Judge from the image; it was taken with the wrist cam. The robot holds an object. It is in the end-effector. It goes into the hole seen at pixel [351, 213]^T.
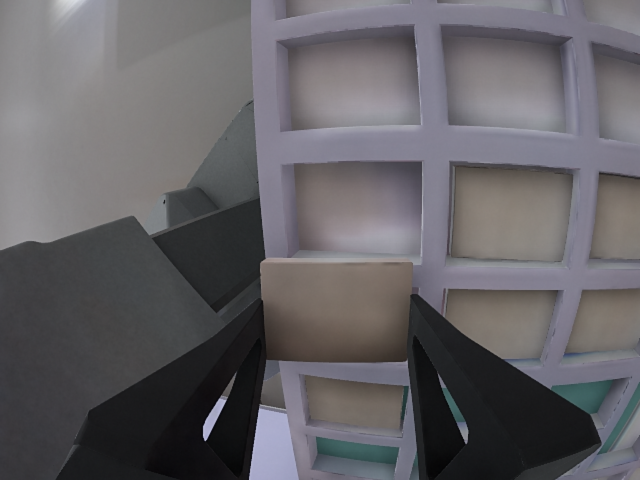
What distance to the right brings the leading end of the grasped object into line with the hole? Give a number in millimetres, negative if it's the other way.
1.1
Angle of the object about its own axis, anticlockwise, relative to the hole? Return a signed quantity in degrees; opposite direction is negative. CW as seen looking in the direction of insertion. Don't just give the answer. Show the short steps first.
Across its leading end, its midline runs from x=268, y=305 to x=405, y=306
Matched to the hole, that would run from x=268, y=306 to x=405, y=305
So it's rolled about 1° clockwise
Answer: -1
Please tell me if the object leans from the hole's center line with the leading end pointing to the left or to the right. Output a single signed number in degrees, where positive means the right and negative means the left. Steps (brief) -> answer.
Leading end at x=336, y=306
10 mm back along its center line: x=336, y=315
If it were straight, that would be at x=330, y=319
The difference has a component of 5.7 px to the right
At about 2.82 px/mm, that's 5.7 / 2.82 = 2.0 mm
Its tail end leans asin(2.0 / 10) = 12° that way, so its leading end points to the left
Answer: -12
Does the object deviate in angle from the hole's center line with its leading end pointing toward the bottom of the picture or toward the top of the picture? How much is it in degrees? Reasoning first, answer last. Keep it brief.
Leading end at x=336, y=306
10 mm back along its center line: x=336, y=315
If it were straight, that would be at x=330, y=319
The difference has a component of 4.5 px toward the top of the picture
At about 2.46 px/mm, that's 4.5 / 2.46 = 1.8 mm
Its tail end leans asin(1.8 / 10) = 10° that way, so its leading end points toward the bottom of the picture
Answer: down, 10°
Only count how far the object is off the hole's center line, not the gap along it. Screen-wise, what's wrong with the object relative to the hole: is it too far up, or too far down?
It's too far down on the screen.
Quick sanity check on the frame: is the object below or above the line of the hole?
Below
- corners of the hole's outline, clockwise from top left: x=281, y=164, x=423, y=160, x=421, y=266, x=288, y=260
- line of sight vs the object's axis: 18°
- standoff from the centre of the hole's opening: 17.5 mm
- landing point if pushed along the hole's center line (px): x=346, y=287
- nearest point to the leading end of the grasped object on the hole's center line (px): x=341, y=224
